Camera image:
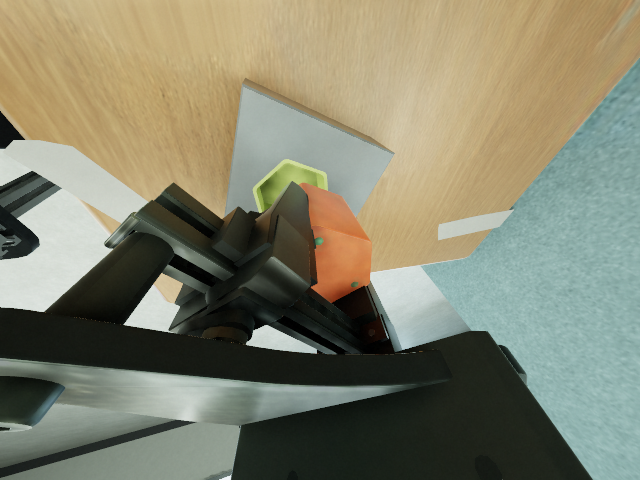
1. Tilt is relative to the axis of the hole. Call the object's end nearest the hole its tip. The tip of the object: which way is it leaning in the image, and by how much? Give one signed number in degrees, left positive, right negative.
-3°

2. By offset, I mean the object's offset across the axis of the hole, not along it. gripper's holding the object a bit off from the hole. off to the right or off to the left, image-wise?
to the right

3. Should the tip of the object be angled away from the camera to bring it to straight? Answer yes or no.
no

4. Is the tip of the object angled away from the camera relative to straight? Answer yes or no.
yes

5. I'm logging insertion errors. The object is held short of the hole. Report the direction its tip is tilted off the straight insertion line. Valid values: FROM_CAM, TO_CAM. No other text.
FROM_CAM

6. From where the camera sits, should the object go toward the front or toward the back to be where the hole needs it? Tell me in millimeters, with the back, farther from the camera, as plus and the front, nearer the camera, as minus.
-1.1 mm

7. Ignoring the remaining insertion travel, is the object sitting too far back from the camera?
Yes.
